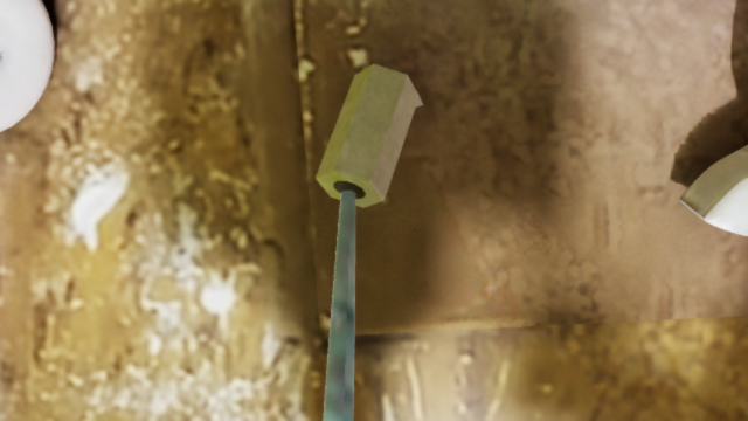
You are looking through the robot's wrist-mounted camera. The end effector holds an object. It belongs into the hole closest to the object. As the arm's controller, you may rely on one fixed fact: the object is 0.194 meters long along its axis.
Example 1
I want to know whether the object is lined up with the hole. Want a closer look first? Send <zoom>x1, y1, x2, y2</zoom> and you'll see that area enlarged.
<zoom>250, 110, 420, 280</zoom>
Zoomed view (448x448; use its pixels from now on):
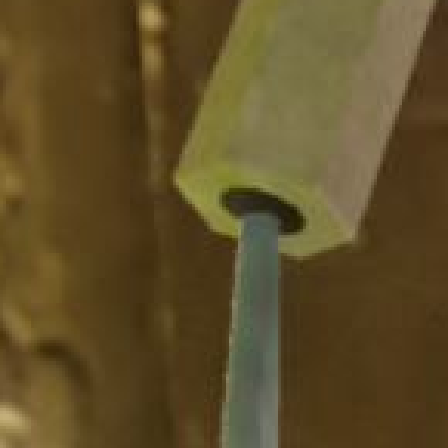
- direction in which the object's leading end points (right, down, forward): [0.02, -0.87, 0.49]
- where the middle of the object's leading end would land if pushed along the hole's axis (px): (266, 202)
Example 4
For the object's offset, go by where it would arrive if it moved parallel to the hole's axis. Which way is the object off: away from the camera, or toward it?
toward
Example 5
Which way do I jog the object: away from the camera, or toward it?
away
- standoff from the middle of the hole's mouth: 2.1 mm
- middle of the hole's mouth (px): (262, 211)
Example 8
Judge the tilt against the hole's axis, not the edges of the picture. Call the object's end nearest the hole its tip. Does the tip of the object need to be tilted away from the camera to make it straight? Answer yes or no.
no
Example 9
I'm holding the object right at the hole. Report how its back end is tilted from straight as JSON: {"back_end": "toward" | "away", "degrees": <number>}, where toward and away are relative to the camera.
{"back_end": "toward", "degrees": 7}
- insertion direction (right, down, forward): [0.29, -0.86, 0.41]
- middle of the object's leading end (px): (259, 222)
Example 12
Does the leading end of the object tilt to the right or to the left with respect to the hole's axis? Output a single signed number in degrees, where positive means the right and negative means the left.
-15
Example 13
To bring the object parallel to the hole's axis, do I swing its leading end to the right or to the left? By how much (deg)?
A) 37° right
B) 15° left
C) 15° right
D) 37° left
C
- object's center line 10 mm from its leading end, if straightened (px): (224, 320)
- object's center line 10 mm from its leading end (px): (255, 322)
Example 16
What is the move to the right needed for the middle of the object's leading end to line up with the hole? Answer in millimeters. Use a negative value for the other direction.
-0.1
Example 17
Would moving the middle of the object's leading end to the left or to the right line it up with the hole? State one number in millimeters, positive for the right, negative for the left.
-0.1
